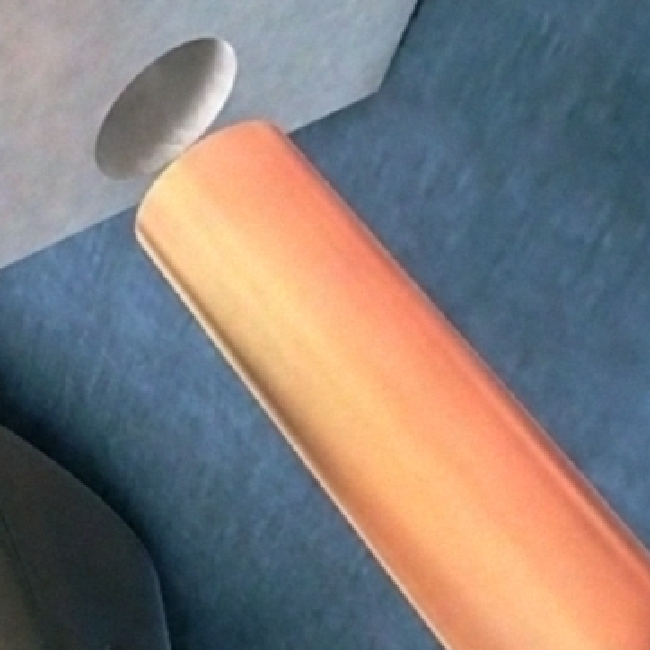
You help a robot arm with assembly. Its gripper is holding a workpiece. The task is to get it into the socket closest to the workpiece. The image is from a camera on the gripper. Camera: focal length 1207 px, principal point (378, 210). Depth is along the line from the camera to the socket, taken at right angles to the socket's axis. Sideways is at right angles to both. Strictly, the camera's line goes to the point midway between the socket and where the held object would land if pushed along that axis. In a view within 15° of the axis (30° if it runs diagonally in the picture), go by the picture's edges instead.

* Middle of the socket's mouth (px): (168, 110)
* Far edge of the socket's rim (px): (196, 139)
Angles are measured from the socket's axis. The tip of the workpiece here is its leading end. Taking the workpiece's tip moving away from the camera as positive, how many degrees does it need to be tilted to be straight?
-2°
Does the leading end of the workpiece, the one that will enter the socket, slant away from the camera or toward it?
away
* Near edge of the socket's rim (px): (135, 77)
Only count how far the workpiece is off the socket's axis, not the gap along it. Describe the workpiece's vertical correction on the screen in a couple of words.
Move it up
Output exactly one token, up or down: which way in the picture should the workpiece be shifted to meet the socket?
up
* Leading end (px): (209, 184)
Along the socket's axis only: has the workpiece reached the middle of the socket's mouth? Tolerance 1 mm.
No
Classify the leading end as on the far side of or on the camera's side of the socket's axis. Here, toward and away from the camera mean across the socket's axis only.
Camera's side
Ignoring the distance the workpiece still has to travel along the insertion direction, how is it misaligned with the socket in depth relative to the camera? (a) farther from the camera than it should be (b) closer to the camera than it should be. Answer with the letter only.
b
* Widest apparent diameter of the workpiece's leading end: 180 px
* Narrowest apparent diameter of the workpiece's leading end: 82 px
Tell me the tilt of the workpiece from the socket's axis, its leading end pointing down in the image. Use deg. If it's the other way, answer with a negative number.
-6
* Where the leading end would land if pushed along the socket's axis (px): (143, 119)
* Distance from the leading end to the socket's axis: 4.5 mm
